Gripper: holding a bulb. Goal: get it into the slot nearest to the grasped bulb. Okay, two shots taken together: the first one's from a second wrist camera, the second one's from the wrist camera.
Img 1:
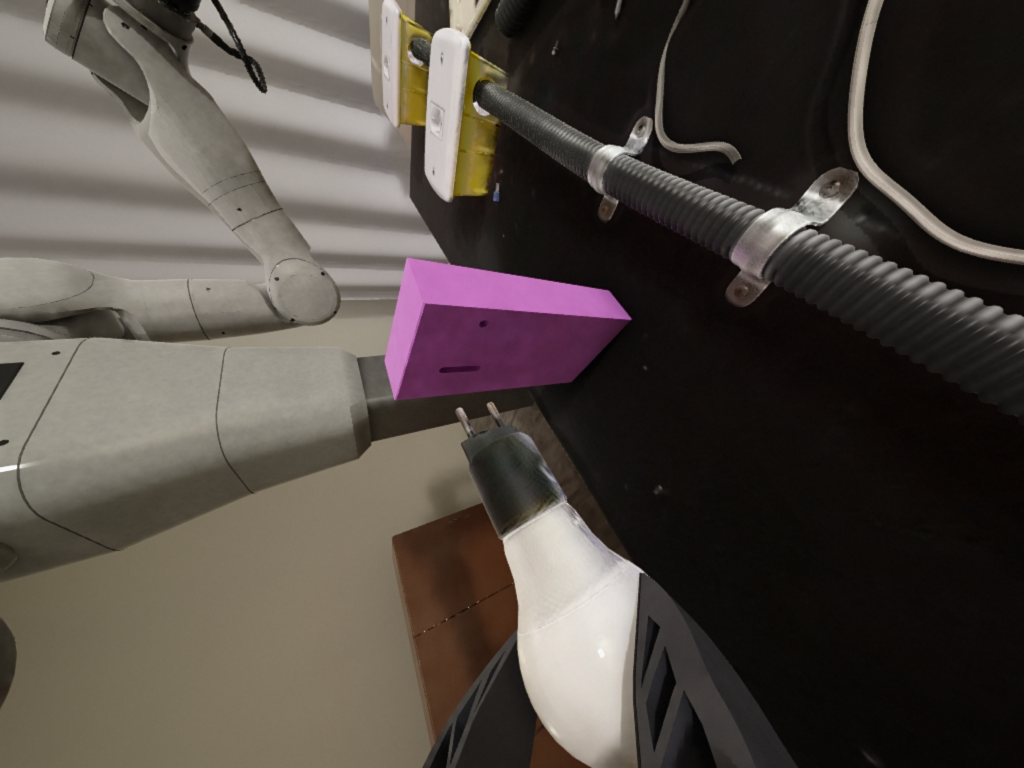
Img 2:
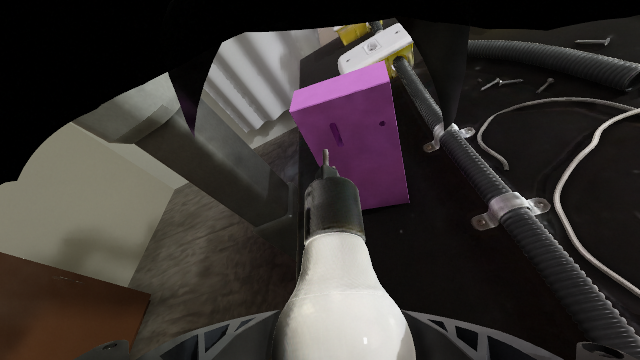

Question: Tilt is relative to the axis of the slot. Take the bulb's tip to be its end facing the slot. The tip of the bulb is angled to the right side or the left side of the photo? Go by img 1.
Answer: It is angled to the left side.
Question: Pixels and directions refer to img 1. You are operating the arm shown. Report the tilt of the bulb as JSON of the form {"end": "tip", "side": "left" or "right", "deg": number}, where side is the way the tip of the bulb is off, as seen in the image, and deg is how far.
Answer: {"end": "tip", "side": "left", "deg": 5}
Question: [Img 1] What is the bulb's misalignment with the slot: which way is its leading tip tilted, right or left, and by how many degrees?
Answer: Left, 5 degrees
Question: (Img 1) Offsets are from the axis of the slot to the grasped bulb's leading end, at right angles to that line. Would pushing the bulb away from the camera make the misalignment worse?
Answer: Yes
